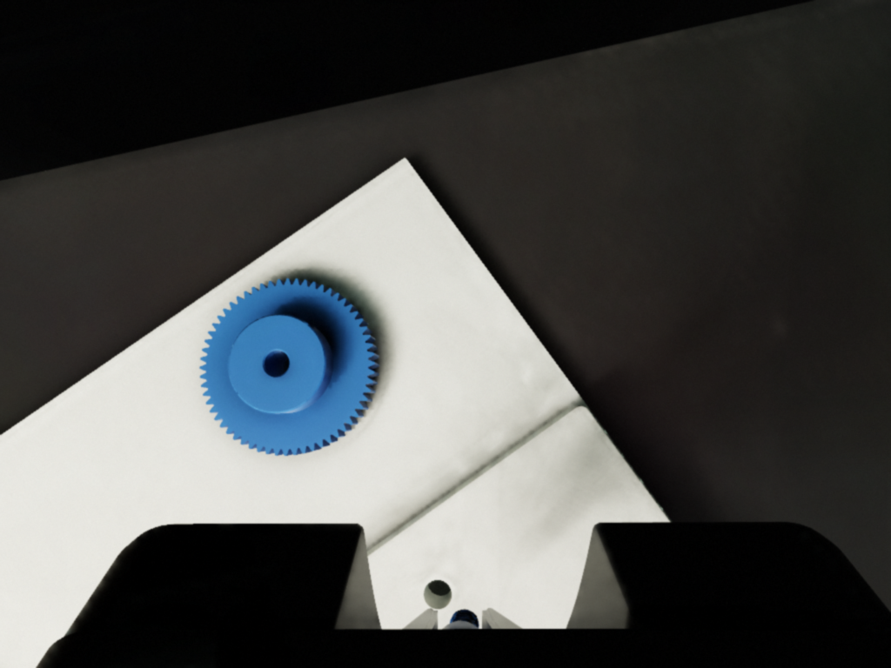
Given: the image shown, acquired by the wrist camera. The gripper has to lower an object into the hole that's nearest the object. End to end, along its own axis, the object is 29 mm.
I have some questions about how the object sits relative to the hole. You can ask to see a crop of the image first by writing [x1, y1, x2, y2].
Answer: [370, 518, 520, 668]
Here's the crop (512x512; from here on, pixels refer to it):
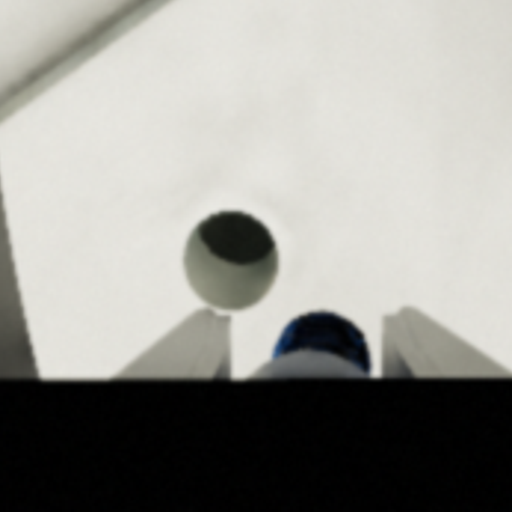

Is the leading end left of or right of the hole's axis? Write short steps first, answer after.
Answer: Leading end at (321, 362), hole at (231, 260)
Gap along the axis ≈ 26.9 mm
Pushed straight in, it lands at (327, 263)
Its miss has a component of 95.8 px right
Scale that way ≈ 10.56 px/mm
Offset = 95.8 / 10.56 = 9.1 mm
Final answer: right
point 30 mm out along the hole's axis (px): (207, 372)
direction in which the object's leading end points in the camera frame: [0.07, 0.19, 0.98]
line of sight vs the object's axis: 15 degrees
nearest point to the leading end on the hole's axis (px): (210, 359)
